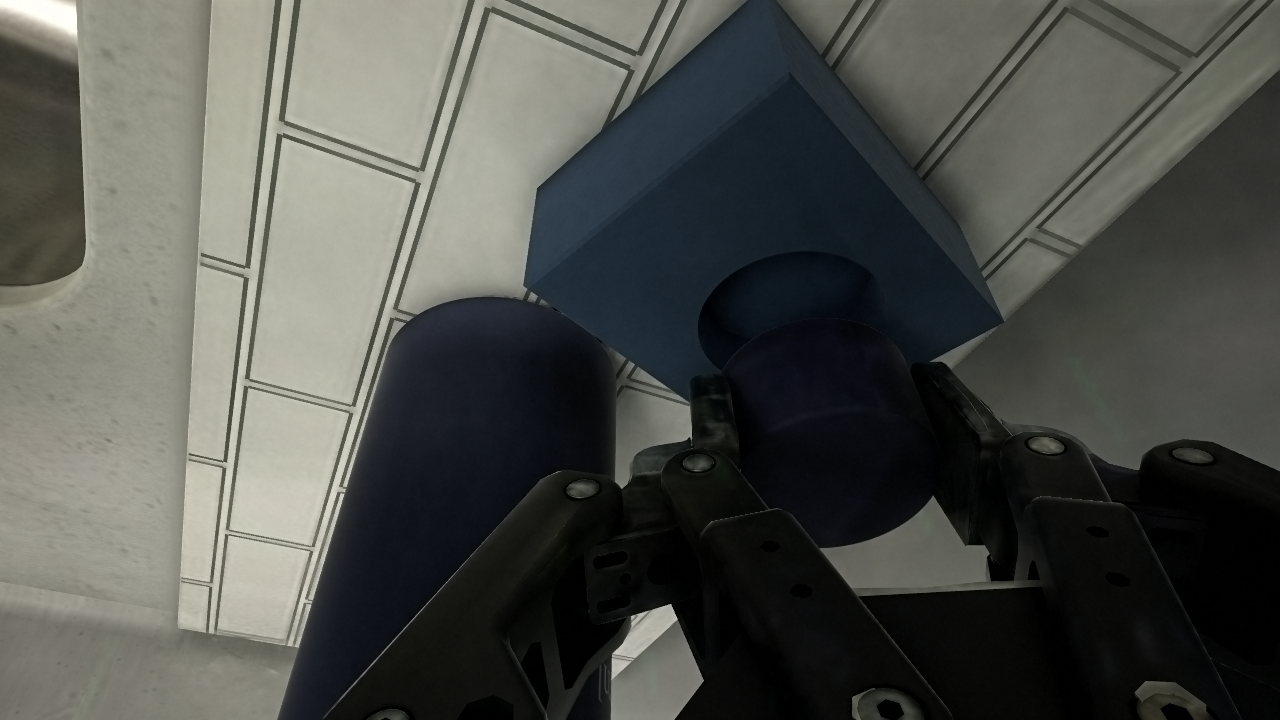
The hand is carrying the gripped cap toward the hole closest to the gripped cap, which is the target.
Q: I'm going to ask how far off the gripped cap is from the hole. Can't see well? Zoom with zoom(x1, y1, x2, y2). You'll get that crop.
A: zoom(570, 190, 990, 610)
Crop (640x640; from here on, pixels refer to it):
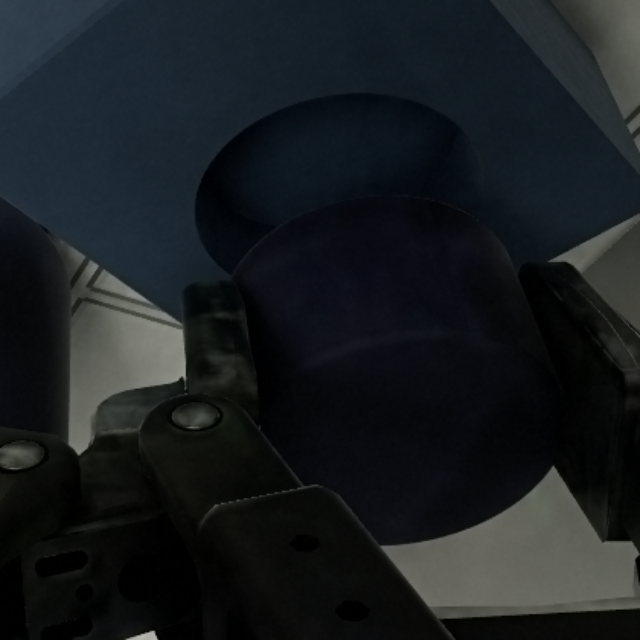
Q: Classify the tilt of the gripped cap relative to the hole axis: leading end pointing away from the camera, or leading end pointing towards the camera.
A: Away
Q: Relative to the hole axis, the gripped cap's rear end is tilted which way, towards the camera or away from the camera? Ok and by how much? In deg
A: 5° towards
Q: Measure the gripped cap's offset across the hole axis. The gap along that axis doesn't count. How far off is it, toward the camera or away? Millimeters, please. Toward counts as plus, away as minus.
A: -5.6 mm
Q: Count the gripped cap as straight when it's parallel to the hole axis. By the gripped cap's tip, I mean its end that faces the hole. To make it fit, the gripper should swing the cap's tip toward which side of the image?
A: Right
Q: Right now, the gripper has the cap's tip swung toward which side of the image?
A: Left
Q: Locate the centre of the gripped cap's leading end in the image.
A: (364, 306)
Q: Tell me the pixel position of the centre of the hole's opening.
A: (337, 205)
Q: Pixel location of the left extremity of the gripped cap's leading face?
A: (222, 335)
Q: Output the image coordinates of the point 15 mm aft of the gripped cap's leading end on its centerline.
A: (383, 381)
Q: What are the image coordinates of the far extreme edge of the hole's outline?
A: (356, 296)
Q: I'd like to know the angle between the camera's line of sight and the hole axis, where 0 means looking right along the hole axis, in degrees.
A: 45
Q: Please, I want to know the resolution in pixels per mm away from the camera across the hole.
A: 4.6
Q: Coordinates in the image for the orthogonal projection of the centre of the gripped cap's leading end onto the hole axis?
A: (353, 282)
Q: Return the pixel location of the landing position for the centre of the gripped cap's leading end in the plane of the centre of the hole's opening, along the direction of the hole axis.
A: (349, 228)
